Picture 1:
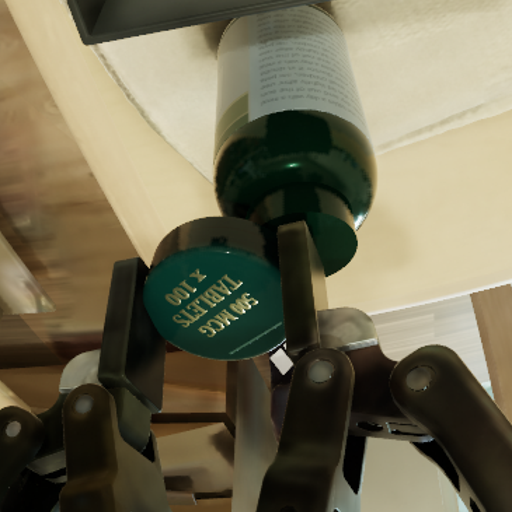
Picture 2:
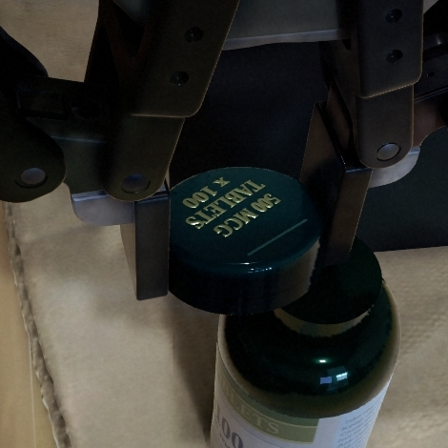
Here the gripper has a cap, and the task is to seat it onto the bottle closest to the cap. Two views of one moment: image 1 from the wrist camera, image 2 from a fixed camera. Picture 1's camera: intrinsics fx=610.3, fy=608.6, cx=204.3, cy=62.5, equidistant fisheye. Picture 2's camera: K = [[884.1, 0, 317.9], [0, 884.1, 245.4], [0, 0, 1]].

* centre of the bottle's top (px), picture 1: [302, 249]
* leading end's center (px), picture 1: [225, 275]
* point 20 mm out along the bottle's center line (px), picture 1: [307, 310]
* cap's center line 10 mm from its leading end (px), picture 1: [221, 300]
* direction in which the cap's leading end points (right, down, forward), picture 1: [0.14, -0.34, 0.93]
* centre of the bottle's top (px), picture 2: [322, 272]
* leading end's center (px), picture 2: [240, 259]
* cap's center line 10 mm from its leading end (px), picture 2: [239, 226]
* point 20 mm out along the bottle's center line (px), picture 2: [332, 222]
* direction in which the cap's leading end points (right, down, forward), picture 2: [-0.03, 0.77, 0.64]
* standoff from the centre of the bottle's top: 0.0066 m
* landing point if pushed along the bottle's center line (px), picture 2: [239, 274]
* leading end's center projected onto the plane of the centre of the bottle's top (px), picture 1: [226, 256]
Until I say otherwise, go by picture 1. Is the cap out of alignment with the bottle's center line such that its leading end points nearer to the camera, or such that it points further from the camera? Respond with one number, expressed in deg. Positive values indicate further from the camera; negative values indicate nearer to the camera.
+13
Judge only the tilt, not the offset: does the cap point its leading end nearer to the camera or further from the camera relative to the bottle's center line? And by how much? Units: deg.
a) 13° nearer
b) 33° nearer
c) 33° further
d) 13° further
d
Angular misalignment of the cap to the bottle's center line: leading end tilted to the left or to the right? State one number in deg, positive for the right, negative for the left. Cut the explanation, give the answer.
+5
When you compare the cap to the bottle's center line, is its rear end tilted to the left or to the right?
left
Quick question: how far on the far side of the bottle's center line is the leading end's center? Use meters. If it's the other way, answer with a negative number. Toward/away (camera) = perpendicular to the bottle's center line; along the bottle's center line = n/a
+0.0017
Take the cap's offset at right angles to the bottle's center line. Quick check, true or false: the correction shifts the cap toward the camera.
True
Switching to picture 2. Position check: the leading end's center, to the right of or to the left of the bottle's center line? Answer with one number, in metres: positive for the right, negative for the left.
-0.0202
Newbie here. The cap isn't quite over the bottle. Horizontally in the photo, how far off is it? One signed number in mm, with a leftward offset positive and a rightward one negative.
+20.2 mm
